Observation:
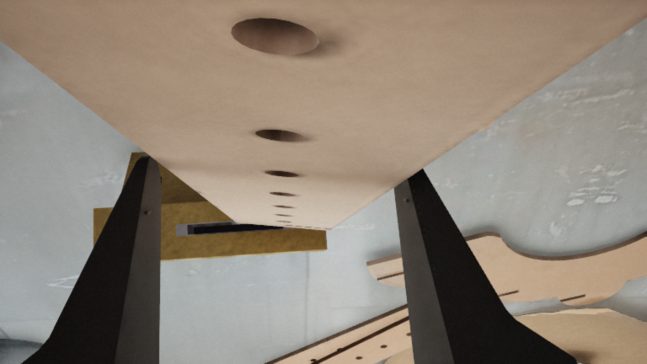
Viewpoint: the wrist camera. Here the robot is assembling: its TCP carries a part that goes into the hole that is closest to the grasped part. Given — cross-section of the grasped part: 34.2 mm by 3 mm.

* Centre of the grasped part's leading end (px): x=283, y=222
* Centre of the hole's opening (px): x=235, y=226
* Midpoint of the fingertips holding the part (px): x=281, y=156
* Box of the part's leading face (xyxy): [236, 214, 330, 230]
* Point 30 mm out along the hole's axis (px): x=224, y=220
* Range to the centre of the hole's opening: 20.3 cm
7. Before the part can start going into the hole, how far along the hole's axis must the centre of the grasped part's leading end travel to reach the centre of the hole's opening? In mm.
Hard to tell from nearly end-on: roughly 0 to 11 mm. A side view would help.
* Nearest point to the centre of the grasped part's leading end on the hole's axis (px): x=235, y=226
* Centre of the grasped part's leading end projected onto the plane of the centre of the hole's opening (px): x=284, y=222
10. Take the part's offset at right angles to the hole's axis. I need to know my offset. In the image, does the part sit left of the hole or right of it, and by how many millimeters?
Right of it, 17.7 mm
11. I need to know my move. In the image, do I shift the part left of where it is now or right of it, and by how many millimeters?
Left of it, 17.7 mm
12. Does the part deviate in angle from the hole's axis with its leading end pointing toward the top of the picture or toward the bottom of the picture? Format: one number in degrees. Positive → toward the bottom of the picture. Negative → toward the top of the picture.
0
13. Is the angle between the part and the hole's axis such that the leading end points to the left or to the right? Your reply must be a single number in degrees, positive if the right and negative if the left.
-1
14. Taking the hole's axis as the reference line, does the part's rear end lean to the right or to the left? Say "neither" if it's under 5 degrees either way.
neither
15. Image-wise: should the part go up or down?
Down
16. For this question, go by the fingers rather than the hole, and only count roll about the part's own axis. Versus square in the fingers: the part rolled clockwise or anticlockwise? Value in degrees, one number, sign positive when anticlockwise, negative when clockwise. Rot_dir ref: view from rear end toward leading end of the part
-8
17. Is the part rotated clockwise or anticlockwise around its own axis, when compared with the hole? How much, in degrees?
Clockwise, 9 degrees
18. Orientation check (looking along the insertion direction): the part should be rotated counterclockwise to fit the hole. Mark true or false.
True
